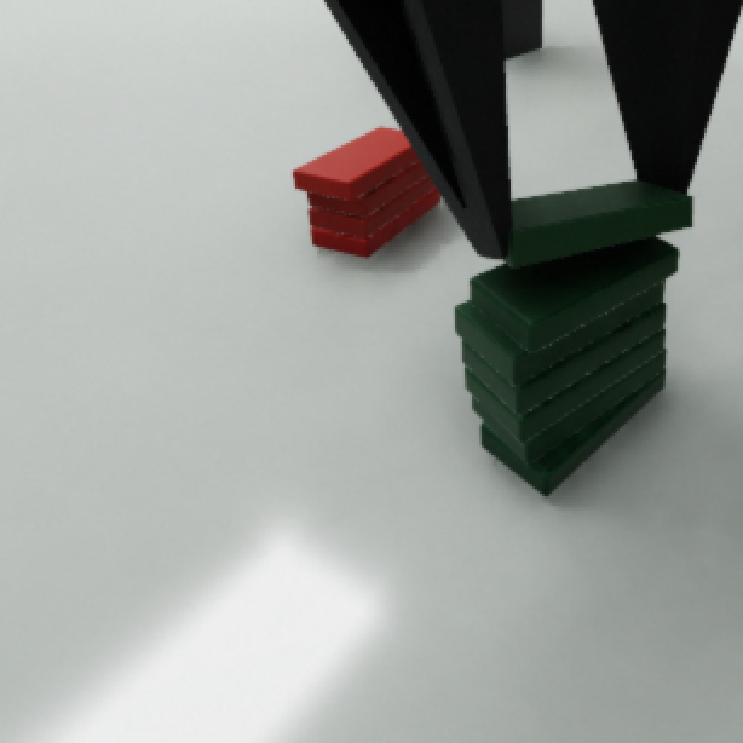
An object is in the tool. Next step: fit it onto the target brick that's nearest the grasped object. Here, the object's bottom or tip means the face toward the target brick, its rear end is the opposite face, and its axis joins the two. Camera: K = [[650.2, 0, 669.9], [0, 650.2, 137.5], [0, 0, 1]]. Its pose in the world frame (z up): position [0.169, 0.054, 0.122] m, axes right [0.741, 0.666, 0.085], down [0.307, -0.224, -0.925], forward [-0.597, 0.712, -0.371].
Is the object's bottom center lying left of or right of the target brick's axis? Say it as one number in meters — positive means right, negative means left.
0.001
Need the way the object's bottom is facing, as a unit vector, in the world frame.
[0.20, -0.11, -0.97]
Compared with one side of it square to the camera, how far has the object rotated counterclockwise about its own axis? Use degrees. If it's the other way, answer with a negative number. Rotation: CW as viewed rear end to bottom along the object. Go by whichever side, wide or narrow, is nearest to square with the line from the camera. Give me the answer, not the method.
30.0
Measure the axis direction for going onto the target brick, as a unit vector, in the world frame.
[0.00, 0.00, -1.00]
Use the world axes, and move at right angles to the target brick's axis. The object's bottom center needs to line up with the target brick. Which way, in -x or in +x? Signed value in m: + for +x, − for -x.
0.000
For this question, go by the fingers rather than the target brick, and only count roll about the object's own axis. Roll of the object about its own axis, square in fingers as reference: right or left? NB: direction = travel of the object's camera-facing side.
Left
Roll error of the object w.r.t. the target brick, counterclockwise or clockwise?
Clockwise
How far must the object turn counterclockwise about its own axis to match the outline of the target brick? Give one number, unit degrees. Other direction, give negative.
10.9
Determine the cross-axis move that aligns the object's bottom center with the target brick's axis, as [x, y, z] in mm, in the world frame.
[-0.5, -0.4, 0.0]
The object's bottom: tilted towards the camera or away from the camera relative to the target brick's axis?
Towards
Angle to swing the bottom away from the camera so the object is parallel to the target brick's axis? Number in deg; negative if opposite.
13.0
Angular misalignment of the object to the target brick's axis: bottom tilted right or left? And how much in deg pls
3.2° right
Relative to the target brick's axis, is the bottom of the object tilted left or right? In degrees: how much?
3.2° right
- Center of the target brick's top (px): [581, 261]
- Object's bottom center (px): [585, 233]
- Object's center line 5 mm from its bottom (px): [584, 210]
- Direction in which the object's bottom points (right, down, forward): [0.00, 0.99, 0.16]
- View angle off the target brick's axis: 57.1°
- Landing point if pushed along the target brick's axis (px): [584, 261]
